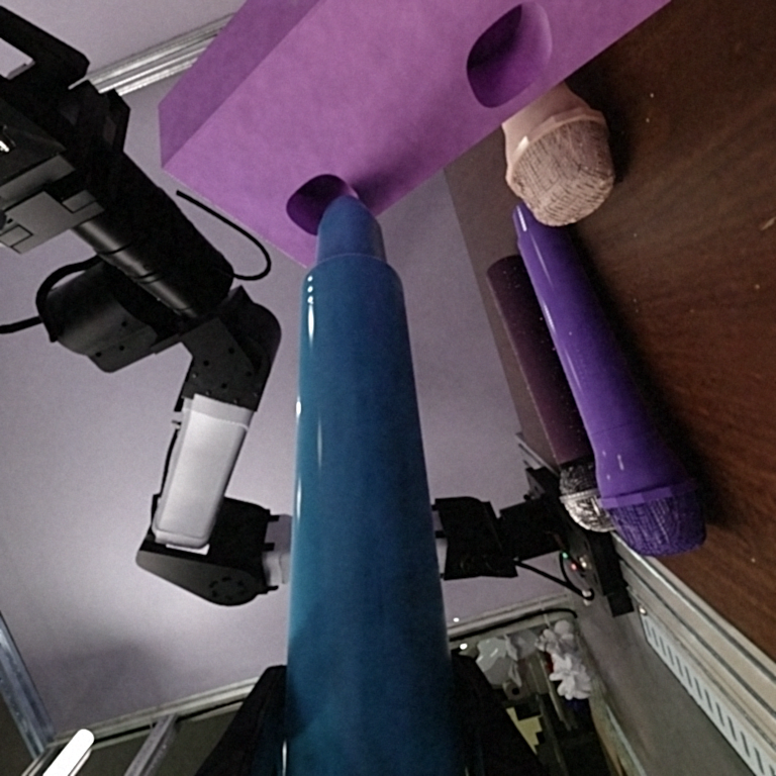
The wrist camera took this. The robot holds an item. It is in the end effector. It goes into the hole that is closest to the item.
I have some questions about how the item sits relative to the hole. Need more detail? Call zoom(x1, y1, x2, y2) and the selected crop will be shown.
zoom(200, 70, 480, 350)
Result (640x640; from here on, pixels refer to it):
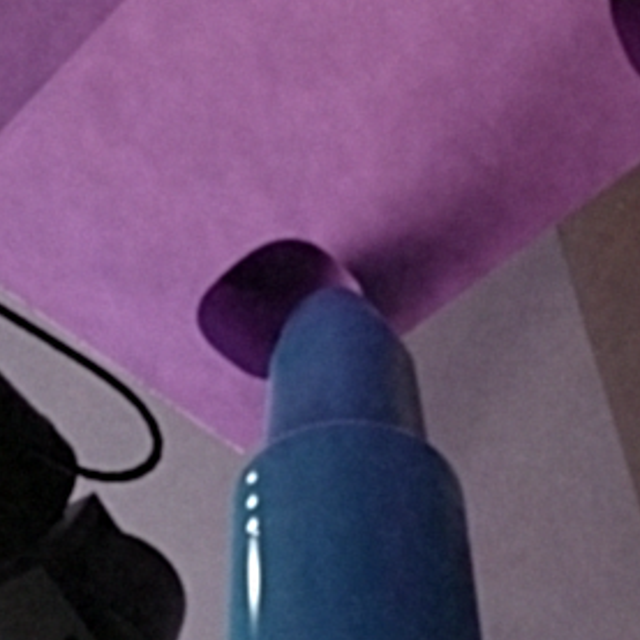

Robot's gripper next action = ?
Tilt the item's tail end 10° right and 5° away from the camera, pivoting on its leading end. Shift the item 8.3 mm left and 3.0 mm toward the camera. Then guide it straight in.
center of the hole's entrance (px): [282, 315]
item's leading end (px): [342, 331]
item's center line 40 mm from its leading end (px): [351, 527]
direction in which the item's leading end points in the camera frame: [-0.07, -0.88, 0.47]
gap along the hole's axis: 3.8 mm
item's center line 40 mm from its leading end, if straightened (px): [404, 530]
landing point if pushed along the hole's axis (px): [337, 315]
